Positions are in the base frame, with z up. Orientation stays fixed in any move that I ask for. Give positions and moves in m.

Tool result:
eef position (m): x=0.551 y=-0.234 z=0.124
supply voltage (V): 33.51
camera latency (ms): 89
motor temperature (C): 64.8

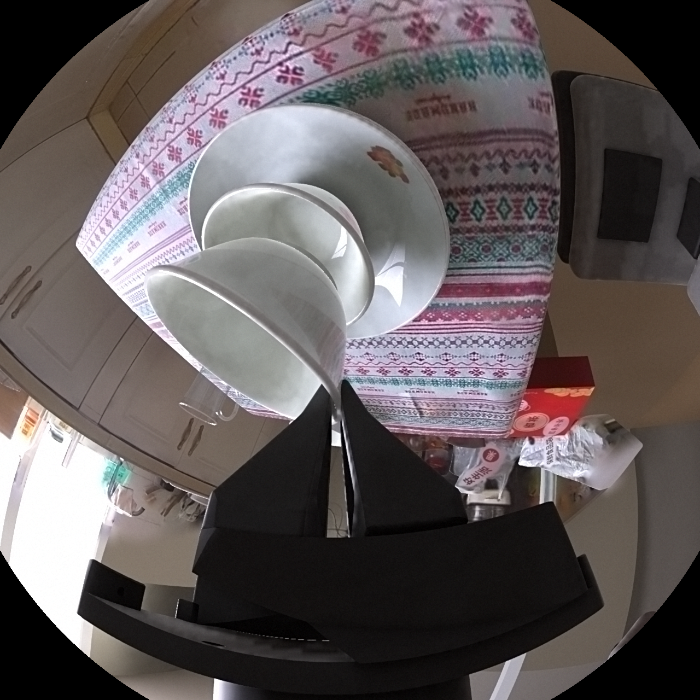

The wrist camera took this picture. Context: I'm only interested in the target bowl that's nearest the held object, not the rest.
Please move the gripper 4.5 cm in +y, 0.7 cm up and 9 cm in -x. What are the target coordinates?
x=0.461 y=-0.189 z=0.131
